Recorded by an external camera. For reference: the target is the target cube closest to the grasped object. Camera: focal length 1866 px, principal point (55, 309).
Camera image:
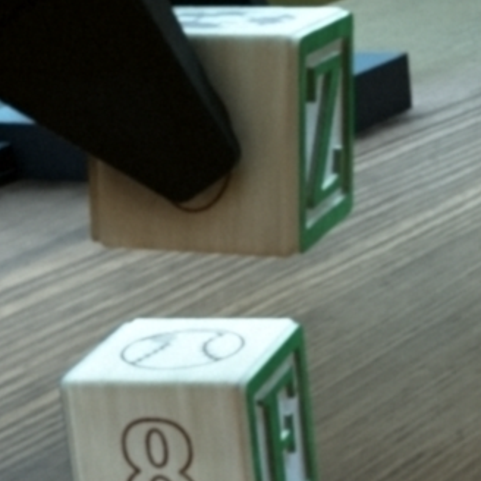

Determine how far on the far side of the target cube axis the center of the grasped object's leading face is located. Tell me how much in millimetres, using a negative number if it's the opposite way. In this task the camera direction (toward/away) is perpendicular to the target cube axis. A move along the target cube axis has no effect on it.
-17
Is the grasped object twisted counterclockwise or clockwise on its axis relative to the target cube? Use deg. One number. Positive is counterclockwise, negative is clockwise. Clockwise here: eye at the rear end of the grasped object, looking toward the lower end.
1
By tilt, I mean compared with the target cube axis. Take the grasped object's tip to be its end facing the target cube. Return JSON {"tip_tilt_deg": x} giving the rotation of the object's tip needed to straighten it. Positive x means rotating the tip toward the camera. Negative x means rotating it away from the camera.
{"tip_tilt_deg": -2}
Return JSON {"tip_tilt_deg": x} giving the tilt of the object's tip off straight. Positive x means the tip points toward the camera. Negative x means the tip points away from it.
{"tip_tilt_deg": 2}
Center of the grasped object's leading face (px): (225, 230)
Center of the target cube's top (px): (182, 346)
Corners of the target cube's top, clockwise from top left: (55, 380), (127, 315), (303, 315), (245, 382)
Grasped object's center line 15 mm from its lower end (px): (224, 124)
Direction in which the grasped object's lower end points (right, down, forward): [0.04, 0.96, 0.26]
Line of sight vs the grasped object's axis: 77°
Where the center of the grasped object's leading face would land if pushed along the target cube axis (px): (243, 376)
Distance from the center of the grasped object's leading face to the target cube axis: 19 mm
